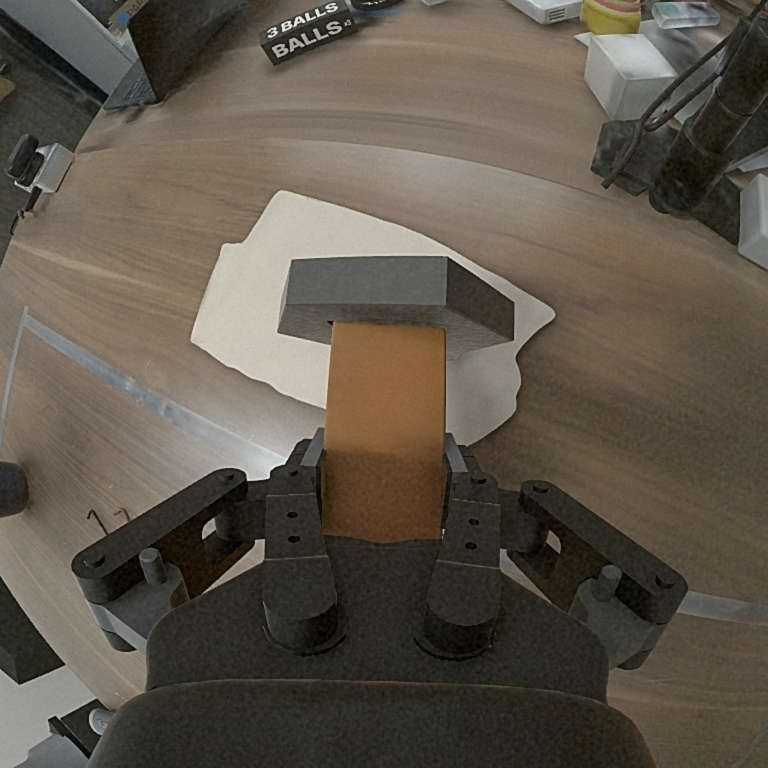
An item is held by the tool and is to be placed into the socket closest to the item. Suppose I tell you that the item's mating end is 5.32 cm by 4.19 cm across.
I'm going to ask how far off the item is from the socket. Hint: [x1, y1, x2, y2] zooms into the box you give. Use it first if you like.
[240, 290, 600, 650]
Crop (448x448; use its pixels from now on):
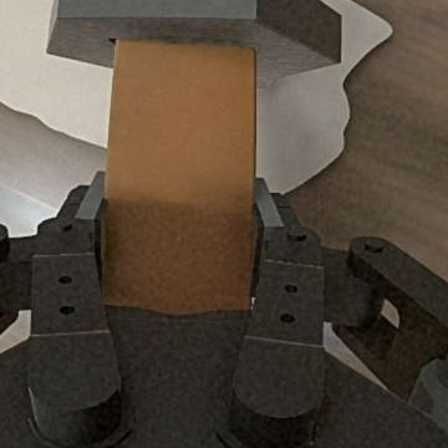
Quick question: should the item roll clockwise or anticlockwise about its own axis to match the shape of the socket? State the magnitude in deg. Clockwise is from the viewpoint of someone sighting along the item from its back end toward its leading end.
11° anticlockwise
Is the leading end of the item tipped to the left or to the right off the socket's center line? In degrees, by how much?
0°
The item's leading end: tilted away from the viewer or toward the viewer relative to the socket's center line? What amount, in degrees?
9° away
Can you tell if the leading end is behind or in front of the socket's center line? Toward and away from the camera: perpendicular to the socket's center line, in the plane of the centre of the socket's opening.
in front
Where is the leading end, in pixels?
[184, 69]
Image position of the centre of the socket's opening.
[184, 57]
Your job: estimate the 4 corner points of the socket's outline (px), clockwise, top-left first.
[106, 38], [235, 41], [247, 72], [148, 68]
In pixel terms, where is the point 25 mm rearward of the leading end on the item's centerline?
[179, 141]
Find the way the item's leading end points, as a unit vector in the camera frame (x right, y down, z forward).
[0.07, -0.97, 0.24]
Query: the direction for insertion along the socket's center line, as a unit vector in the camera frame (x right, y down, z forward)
[0.07, -0.99, 0.08]
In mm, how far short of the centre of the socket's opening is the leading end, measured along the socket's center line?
7.9 mm
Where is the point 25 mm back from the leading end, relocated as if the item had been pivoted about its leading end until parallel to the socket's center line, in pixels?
[179, 142]
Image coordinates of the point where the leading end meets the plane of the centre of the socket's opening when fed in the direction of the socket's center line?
[186, 47]
